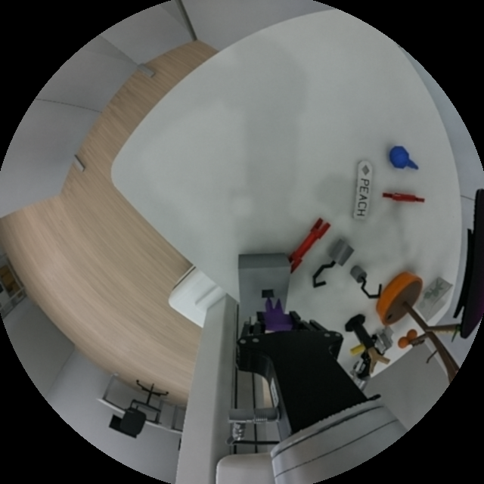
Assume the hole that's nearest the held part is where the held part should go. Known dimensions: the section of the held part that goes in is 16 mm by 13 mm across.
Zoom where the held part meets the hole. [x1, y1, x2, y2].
[230, 250, 330, 350]
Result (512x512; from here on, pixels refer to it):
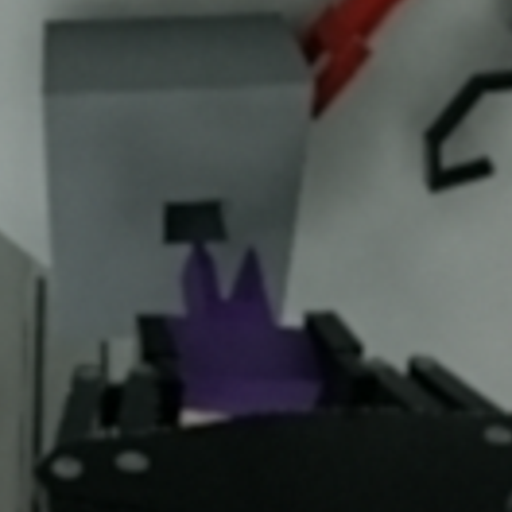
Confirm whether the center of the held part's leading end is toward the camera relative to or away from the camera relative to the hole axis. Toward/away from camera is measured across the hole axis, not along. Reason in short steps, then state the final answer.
Leading end at [217, 262], hole at [197, 222]
Gap along the axis ≈ 8.6 mm
Pushed straight in, it lands at [212, 239]
Its miss has a component of 20.2 px away from the camera
Scale that way ≈ 2.96 px/mm
Offset = 20.2 / 2.96 = 6.8 mm
So: Away
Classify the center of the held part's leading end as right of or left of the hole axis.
Right
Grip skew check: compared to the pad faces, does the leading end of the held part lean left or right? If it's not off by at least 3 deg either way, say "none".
none
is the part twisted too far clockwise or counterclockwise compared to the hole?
clockwise
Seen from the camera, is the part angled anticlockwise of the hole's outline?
No
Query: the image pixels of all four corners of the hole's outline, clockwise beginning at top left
[163, 202], [233, 198], [229, 241], [162, 245]
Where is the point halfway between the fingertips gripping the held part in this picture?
[235, 353]
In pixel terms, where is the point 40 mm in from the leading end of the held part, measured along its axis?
[242, 383]
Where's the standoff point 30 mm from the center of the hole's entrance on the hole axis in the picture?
[213, 305]
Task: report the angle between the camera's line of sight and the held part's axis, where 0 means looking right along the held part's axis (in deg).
43 deg
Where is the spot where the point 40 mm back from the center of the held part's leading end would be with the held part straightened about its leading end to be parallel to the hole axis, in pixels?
[242, 383]
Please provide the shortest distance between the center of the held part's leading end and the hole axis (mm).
7.4 mm
